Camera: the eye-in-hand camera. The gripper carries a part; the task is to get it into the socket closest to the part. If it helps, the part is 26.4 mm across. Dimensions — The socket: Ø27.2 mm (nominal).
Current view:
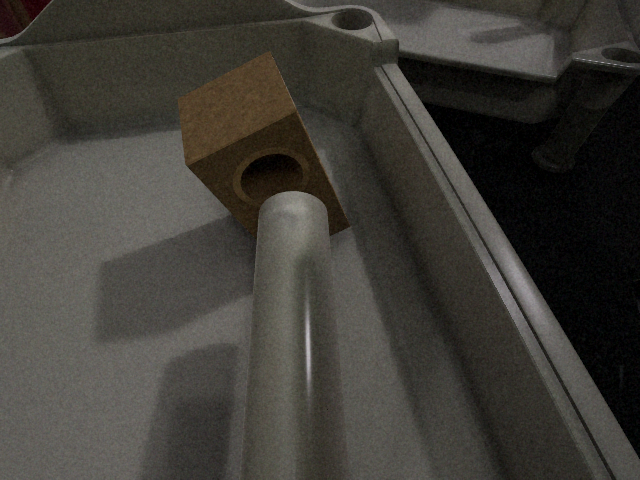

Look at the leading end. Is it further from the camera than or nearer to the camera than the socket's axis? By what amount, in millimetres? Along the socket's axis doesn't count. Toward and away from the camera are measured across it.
1.5 mm nearer
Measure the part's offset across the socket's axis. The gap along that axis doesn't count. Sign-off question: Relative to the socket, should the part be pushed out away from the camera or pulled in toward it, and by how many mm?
Out away from the camera, 1.5 mm
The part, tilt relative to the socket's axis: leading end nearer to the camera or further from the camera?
further
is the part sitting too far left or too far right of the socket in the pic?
too far right
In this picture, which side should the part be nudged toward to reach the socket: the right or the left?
It should be nudged toward the left.
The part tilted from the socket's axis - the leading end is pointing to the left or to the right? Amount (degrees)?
13.5 degrees right
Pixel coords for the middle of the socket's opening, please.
(272, 179)
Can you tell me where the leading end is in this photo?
(293, 215)
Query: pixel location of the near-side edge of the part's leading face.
(286, 190)
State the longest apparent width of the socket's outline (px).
64
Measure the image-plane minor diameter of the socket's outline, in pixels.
47
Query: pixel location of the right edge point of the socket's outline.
(302, 170)
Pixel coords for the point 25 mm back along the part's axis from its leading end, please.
(293, 268)
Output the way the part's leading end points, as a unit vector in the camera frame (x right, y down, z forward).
[-0.05, -0.78, 0.62]
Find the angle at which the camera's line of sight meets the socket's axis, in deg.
44.0
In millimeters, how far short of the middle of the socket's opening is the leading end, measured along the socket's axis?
23.6 mm
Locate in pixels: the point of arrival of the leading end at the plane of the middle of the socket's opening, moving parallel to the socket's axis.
(279, 174)
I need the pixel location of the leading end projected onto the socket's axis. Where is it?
(285, 220)
